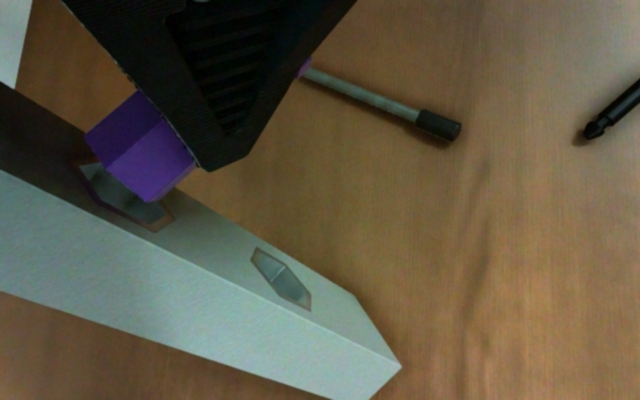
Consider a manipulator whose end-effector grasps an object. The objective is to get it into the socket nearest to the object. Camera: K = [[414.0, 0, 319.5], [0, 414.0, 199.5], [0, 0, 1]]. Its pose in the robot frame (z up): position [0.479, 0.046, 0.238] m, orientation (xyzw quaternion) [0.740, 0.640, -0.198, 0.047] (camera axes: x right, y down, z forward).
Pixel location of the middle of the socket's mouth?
(125, 191)

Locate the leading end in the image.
(123, 170)

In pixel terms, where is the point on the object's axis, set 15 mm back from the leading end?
(161, 137)

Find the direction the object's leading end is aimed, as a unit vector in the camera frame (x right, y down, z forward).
[-0.74, 0.67, -0.08]

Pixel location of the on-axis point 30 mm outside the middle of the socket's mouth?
(187, 120)

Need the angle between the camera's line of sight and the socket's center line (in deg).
67.7°

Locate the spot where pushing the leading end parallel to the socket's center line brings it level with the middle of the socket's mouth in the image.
(109, 187)

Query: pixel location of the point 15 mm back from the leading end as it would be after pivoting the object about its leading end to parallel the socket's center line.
(154, 133)

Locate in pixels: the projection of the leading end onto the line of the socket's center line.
(139, 176)

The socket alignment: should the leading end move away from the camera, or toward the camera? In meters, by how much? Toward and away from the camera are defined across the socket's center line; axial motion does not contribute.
away, 0.0044 m

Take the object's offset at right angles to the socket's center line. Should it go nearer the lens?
No

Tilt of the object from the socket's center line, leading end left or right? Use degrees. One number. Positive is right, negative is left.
-8.4

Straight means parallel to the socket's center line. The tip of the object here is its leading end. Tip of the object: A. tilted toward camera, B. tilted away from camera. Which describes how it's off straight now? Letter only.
A

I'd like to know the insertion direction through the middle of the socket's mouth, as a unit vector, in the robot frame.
[0.61, -0.79, 0.00]

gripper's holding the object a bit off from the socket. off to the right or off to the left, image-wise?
to the left

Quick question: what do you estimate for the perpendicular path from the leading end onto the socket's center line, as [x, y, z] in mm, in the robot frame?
[0.1, 0.1, -6.3]
